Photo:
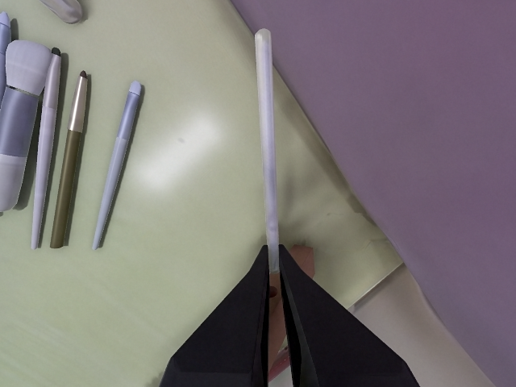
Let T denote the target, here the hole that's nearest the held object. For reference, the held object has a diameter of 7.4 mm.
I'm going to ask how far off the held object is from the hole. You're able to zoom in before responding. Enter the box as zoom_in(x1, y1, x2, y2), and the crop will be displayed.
zoom_in(230, 210, 330, 310)
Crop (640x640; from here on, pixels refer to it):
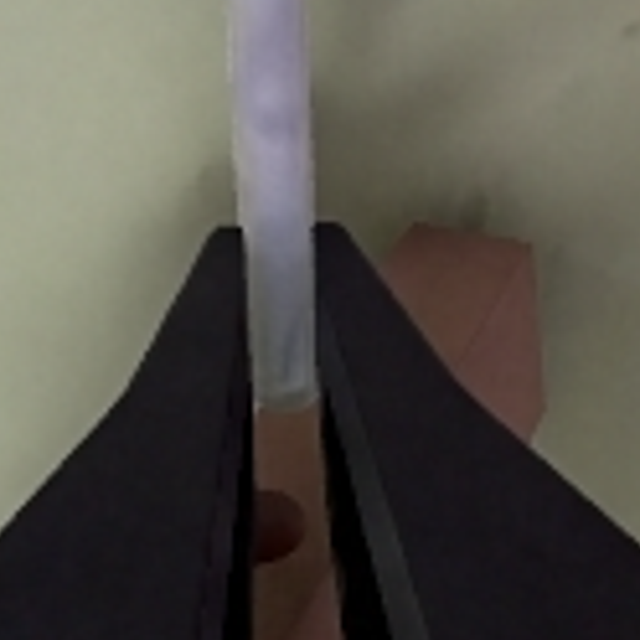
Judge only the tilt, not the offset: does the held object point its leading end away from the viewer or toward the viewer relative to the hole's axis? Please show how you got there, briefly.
If it were straight, the held object would be seen about 55° from end-on
It's seen about 48° from end-on
Its rear end leans 55 - 48 = 7° toward the viewer, so its leading end points away from the viewer
Answer: away
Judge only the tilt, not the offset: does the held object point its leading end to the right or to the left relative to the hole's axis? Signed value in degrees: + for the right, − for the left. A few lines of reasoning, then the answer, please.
Leading end at (284, 395)
30 mm back along its center line: (272, 139)
If it were straight, that would be at (252, 124)
The difference has a component of 17.0 px to the right
At about 10.2 px/mm, that's 17.0 / 10.2 = 1.7 mm
Its rear end leans asin(1.7 / 30) = 3° that way, so its leading end points to the left
Answer: -3
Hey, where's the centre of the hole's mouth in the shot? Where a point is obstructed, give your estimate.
(256, 525)
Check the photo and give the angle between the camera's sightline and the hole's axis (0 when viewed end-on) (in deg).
50°
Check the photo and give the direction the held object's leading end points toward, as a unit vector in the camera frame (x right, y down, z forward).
[0.07, 0.95, 0.29]
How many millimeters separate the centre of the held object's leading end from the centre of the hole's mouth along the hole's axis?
15.4 mm
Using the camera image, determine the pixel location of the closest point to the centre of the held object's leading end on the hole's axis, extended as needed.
(239, 396)
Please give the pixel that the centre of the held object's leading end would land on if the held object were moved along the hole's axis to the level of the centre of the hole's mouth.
(300, 524)
